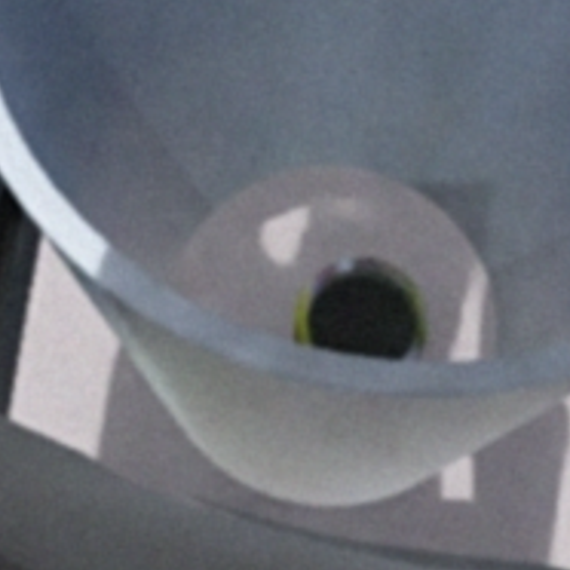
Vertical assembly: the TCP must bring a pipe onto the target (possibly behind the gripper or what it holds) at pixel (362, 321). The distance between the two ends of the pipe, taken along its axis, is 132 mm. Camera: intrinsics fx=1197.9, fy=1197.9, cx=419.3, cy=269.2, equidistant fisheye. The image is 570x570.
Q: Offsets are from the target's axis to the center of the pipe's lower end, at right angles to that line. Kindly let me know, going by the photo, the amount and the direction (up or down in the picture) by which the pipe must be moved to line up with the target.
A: Up, 1.2 mm
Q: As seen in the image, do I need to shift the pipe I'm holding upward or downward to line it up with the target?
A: upward
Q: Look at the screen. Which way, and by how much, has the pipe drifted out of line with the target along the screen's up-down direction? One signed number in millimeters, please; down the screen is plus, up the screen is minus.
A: +1.2 mm
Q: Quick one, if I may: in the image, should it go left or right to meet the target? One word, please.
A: right
